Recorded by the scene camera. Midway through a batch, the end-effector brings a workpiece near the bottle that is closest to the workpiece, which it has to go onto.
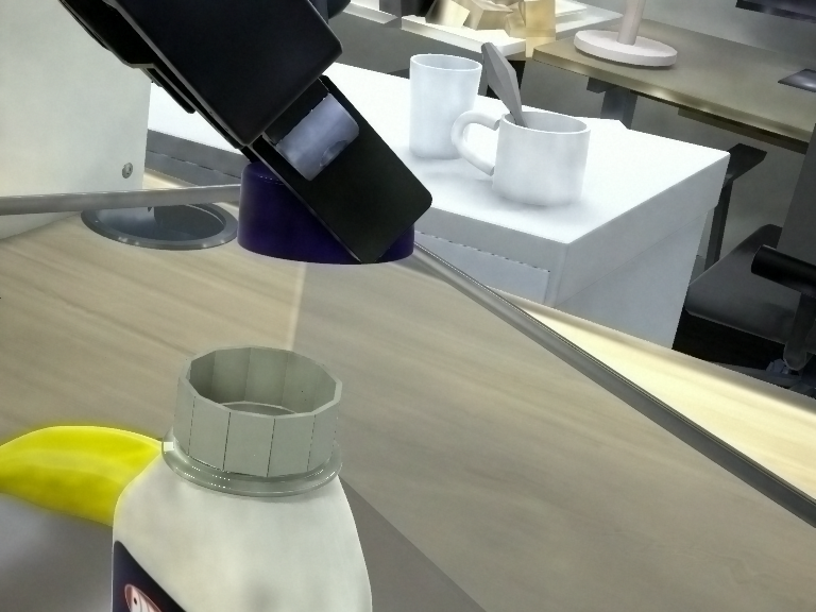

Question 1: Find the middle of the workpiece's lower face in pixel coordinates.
(325, 246)
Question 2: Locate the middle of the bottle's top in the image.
(262, 379)
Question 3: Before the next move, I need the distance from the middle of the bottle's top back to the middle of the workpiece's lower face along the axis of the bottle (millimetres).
22.0 mm
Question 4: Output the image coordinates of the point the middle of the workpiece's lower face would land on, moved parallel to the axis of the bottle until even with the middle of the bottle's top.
(313, 331)
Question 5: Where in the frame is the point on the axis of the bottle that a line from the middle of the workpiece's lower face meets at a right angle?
(273, 288)
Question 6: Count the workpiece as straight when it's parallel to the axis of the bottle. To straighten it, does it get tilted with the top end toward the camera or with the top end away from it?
Top toward
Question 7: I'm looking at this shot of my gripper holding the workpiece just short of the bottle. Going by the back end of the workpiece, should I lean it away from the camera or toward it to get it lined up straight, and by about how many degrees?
Toward the camera, 8°
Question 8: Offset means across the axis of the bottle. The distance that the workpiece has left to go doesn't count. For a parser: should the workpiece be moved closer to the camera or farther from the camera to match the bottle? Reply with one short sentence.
It should be moved closer to the camera.
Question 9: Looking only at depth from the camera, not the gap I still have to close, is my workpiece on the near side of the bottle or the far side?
It's on the far side.
